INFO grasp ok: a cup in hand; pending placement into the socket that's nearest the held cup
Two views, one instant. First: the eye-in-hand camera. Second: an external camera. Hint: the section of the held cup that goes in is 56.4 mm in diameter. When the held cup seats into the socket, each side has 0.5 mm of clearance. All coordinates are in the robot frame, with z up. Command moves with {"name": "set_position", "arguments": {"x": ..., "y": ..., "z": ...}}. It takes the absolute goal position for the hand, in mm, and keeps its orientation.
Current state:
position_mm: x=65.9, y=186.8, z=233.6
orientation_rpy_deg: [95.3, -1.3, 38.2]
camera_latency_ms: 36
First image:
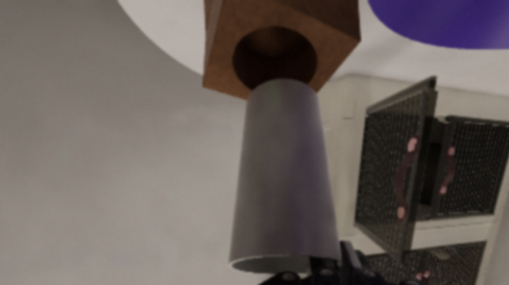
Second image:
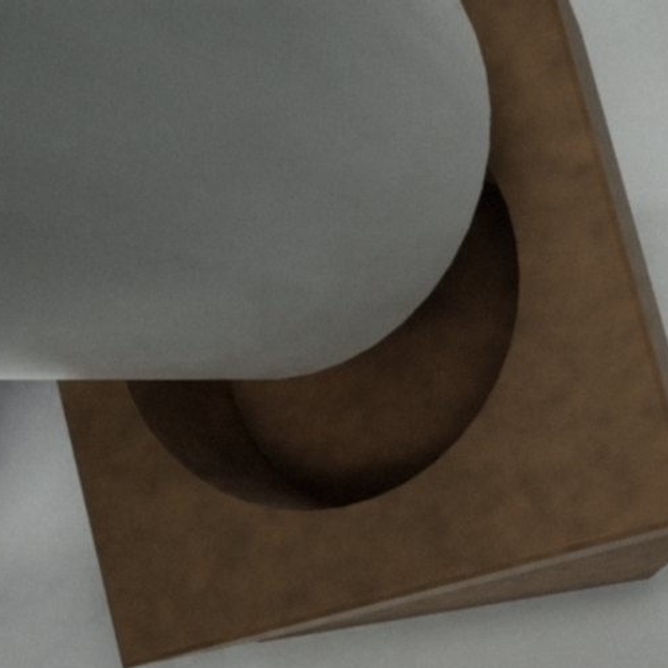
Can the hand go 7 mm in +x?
{"name": "set_position", "arguments": {"x": 72.9, "y": 186.8, "z": 233.6}}
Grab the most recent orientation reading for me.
[95.3, -1.3, 38.2]
